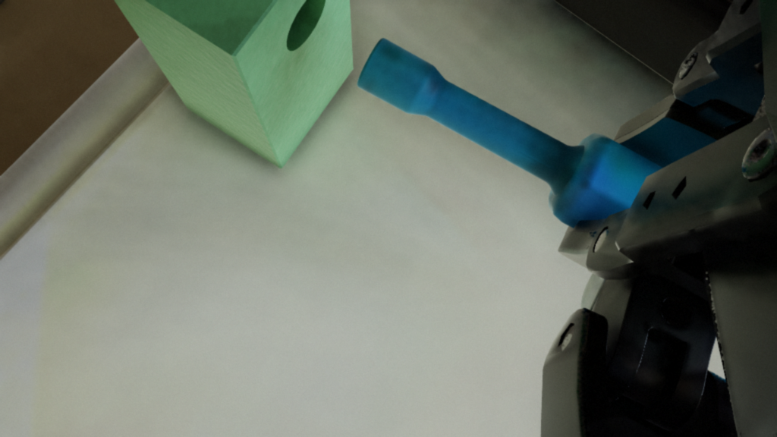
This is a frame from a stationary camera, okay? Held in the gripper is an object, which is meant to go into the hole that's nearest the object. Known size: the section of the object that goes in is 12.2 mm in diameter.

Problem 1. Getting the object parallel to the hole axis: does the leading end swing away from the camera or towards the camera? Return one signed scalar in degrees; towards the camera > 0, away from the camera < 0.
-7

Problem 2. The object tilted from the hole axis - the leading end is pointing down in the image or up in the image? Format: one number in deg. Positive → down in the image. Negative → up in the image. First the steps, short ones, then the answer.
Leading end at (369, 61)
50 mm back along its center line: (565, 170)
If it were straight, that would be at (563, 182)
The difference has a component of 11.9 px up in the image
At about 4.64 px/mm, that's 11.9 / 4.64 = 2.6 mm
Its back end leans asin(2.6 / 50) = 3° that way, so its leading end points down in the image
Final answer: 3

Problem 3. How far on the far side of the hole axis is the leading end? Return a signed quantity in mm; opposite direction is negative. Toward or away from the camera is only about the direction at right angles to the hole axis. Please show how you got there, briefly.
Leading end at (369, 61), hole at (306, 20)
Gap along the axis ≈ 16.4 mm
Pushed straight in, it lands at (307, 23)
Its miss has a component of 2.4 px away from the camera
Scale that way ≈ 1.46 px/mm
Offset = 2.4 / 1.46 = 1.6 mm
Final answer: 1.6
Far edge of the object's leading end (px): (371, 63)
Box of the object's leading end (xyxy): [355, 36, 382, 86]
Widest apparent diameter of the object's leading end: 56 px
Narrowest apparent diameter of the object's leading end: 5 px
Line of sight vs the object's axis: 84°
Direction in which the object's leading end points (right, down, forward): [-0.88, -0.48, -0.02]
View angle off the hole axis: 71°
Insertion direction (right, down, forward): [-0.84, -0.54, 0.09]
